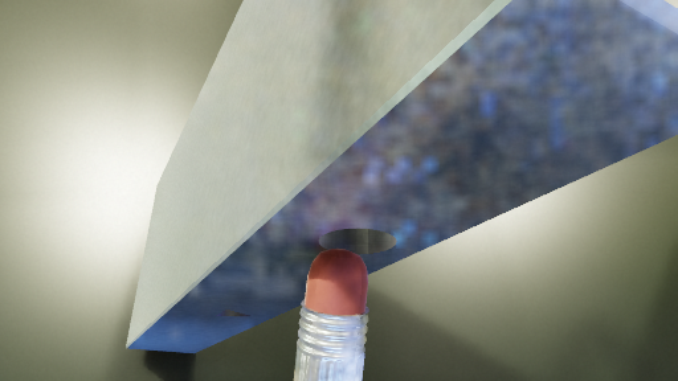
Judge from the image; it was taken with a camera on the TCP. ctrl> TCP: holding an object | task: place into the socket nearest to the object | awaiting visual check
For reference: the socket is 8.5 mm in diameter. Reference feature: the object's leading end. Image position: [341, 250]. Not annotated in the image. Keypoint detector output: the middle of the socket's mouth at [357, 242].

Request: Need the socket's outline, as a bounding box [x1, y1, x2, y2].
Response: [318, 228, 396, 254]
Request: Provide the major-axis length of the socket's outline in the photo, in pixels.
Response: 78 px
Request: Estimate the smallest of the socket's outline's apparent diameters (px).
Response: 26 px
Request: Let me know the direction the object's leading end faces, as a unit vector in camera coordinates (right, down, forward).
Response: [0.10, -0.99, -0.03]
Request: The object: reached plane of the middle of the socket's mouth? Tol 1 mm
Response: Yes
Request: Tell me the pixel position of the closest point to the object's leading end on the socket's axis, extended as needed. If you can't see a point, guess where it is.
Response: [357, 248]
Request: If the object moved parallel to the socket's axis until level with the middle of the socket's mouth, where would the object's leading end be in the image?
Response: [341, 243]
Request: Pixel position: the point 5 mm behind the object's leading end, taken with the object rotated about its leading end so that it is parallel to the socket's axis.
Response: [340, 295]
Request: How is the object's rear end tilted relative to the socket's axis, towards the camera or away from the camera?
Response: Away
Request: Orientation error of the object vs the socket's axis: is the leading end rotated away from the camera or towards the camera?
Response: Towards
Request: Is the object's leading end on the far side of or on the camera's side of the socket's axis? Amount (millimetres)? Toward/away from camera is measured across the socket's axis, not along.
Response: Far side, 0.5 mm
